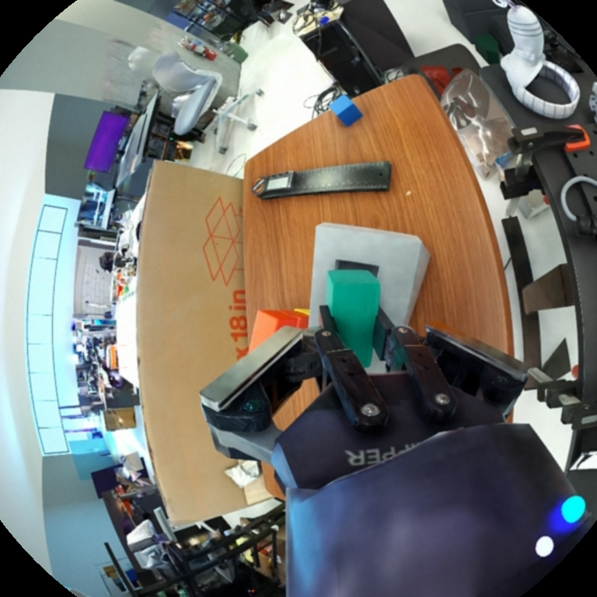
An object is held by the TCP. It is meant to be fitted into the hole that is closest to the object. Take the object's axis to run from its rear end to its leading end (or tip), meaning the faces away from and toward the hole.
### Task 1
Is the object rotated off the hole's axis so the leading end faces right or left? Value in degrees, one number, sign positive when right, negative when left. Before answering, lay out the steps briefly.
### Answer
Leading end at [345, 310]
20 mm back along its center line: [350, 323]
If it were straight, that would be at [340, 323]
The difference has a component of 9.5 px right
At about 1.56 px/mm, that's 9.5 / 1.56 = 6.1 mm
Its rear end leans asin(6.1 / 20) = 18° that way, so its leading end points left
Answer: -18

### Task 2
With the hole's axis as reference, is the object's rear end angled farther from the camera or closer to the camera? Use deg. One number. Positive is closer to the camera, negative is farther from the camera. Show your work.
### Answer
Leading end at [345, 310]
20 mm back along its center line: [350, 323]
If it were straight, that would be at [340, 323]
The difference has a component of 2.8 px closer to the camera
At about 1.37 px/mm, that's 2.8 / 1.37 = 2.0 mm
Its rear end leans asin(2.0 / 20) = 6° that way, so its leading end points farther from the camera
Answer: 6

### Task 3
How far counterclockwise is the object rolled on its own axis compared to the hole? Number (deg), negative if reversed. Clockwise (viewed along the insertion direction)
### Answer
4

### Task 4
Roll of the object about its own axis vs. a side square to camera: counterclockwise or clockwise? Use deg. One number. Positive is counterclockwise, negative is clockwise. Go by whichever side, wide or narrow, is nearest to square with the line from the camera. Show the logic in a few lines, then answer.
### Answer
Across its leading end, its midline runs from [325, 310] to [364, 310]
Square to the camera, that would run from [326, 318] to [363, 302]
So it's rolled about 24° clockwise
Answer: -24

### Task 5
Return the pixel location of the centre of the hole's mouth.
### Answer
[351, 302]

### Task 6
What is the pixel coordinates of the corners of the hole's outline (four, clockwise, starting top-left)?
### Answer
[335, 258], [379, 266], [365, 342], [326, 334]

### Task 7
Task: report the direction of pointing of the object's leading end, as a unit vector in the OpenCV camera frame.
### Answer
[-0.01, -0.37, 0.93]

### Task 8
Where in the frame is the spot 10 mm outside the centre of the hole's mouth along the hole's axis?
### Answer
[349, 308]

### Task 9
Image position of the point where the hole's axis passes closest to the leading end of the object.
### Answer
[349, 309]

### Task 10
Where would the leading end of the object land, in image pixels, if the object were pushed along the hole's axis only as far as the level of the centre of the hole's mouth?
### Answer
[347, 303]
